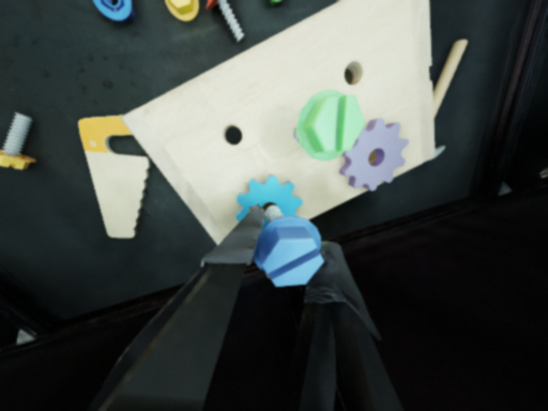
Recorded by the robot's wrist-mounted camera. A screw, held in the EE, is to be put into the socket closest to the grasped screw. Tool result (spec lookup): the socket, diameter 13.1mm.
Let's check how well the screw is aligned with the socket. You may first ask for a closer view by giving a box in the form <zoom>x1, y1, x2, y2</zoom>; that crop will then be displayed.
<zoom>220, 160, 330, 270</zoom>
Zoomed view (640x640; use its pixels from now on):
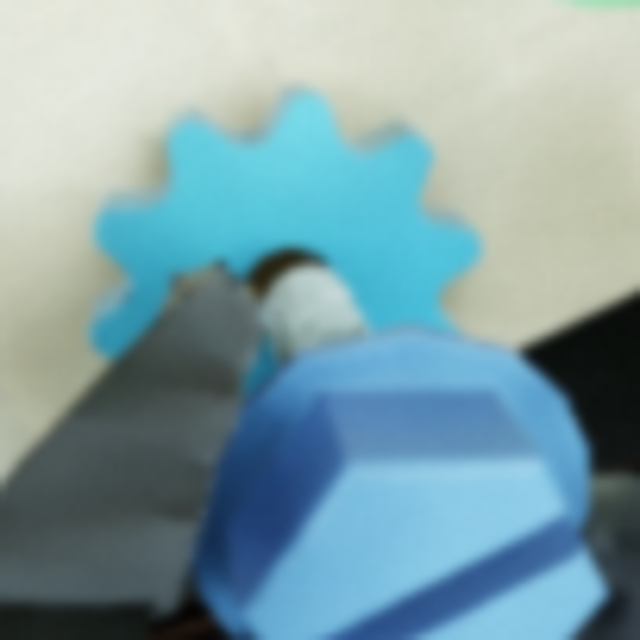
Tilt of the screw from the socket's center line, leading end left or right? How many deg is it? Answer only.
left, 0.8°
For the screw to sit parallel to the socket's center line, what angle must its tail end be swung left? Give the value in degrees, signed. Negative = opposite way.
0.8
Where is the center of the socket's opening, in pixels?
[290, 295]
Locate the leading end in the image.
[307, 303]
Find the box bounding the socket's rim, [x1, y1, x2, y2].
[241, 249, 339, 339]
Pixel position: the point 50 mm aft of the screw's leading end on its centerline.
[403, 532]
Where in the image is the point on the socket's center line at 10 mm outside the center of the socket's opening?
[301, 326]
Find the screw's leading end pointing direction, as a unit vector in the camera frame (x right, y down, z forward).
[-0.16, -0.34, 0.93]
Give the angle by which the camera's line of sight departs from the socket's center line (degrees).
24.1°
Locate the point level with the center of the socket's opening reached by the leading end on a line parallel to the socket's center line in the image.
[302, 290]
